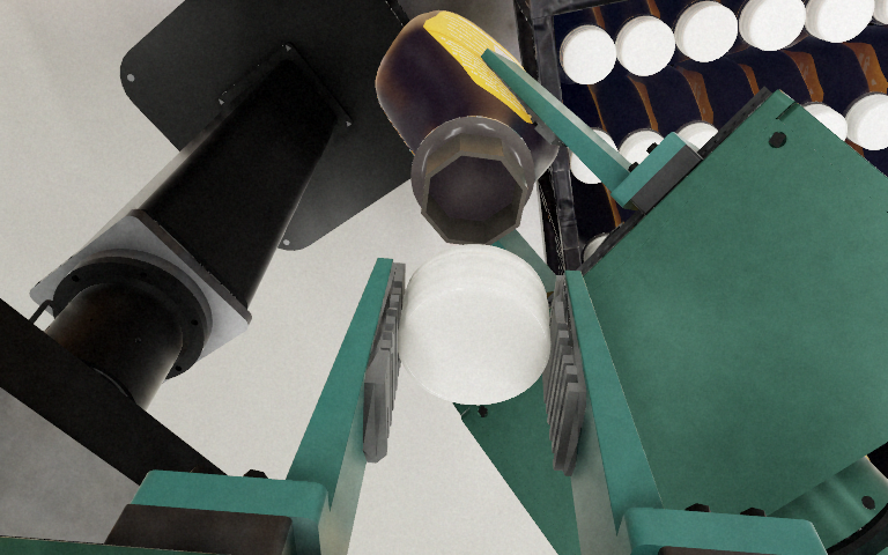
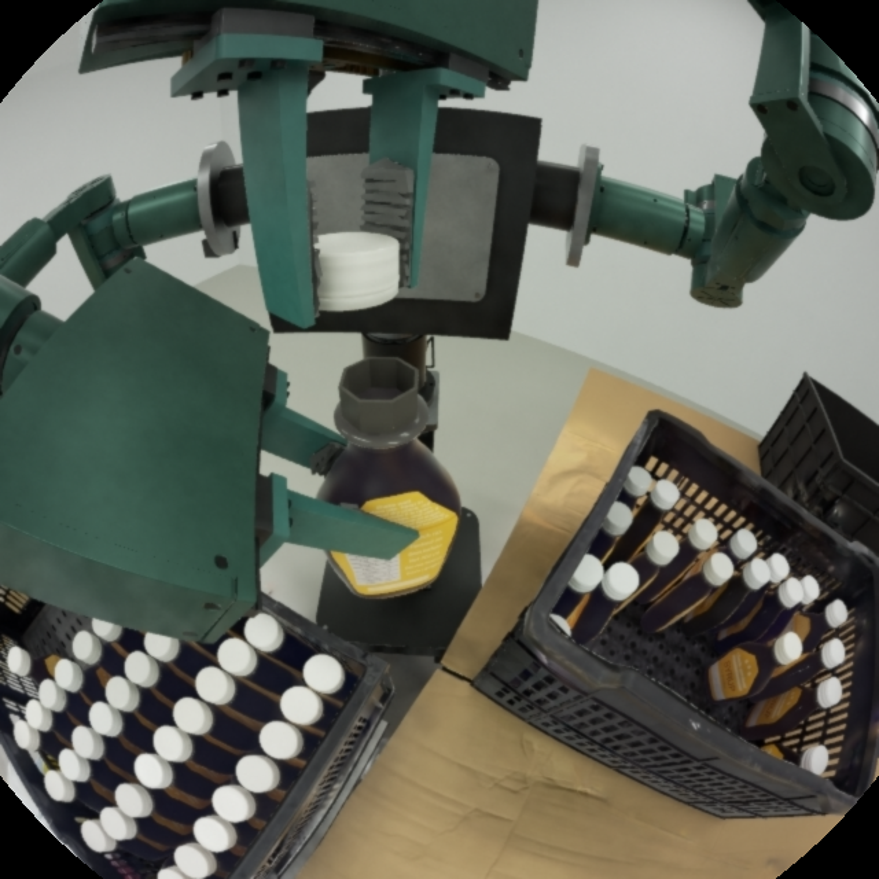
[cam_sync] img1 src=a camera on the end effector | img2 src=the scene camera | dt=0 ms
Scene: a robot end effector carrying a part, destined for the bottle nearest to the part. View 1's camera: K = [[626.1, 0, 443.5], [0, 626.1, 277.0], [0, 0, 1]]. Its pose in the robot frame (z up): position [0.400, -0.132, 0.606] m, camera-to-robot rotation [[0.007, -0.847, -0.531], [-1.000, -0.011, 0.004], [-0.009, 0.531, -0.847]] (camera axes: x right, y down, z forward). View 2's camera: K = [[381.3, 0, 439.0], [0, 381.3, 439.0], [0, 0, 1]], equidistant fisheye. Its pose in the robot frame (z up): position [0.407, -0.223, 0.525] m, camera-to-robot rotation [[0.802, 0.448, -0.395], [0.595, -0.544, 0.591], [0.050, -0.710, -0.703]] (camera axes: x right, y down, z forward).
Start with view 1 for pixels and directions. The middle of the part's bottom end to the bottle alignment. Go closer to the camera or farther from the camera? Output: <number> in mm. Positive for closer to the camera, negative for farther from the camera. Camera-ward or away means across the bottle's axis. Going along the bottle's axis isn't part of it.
14.7
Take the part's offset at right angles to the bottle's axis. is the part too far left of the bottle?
yes
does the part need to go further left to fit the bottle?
no
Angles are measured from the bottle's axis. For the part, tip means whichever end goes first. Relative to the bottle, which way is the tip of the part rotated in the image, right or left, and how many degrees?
Right, 4 degrees
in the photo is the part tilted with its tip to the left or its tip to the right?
right
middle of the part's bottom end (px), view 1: [475, 304]
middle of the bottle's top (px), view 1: [473, 201]
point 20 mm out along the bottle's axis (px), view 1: [475, 234]
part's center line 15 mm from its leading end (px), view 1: [473, 340]
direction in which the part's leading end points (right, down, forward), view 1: [0.07, -0.54, 0.84]
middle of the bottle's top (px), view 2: [379, 377]
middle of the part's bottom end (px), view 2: [346, 291]
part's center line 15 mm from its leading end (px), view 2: [345, 251]
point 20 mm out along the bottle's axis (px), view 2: [376, 330]
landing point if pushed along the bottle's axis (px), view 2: [352, 363]
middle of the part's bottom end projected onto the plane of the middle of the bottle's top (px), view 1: [472, 246]
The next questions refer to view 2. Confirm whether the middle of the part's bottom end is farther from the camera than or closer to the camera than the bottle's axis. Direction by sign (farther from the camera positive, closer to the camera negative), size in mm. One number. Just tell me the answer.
10.9
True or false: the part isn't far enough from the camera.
False
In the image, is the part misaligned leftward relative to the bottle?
Yes
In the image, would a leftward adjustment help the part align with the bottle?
No
